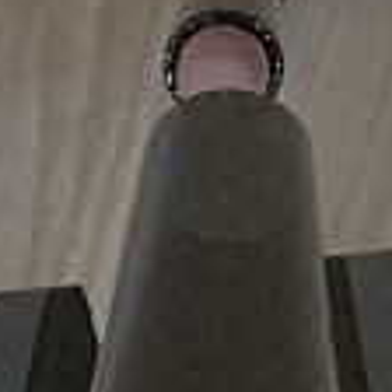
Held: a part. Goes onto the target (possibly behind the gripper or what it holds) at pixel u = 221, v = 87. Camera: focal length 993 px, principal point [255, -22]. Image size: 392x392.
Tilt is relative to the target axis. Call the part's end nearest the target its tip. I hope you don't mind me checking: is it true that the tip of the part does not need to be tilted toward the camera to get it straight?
Yes
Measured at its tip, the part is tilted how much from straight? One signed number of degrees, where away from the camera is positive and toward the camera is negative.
-4°
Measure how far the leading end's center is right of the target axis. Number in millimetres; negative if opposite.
1.8
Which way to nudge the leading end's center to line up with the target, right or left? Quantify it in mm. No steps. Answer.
left, 1.8 mm
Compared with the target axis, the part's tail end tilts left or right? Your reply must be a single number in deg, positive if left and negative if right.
-1
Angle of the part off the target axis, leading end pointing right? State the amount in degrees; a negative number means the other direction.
-1
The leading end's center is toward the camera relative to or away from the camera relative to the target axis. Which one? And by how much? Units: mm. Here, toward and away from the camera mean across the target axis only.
away, 1.7 mm
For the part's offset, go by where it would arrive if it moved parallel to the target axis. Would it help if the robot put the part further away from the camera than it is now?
No
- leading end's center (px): [229, 168]
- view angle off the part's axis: 29°
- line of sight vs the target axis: 21°
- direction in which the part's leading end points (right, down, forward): [0.00, -0.32, 0.95]
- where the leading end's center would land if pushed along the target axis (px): [234, 101]
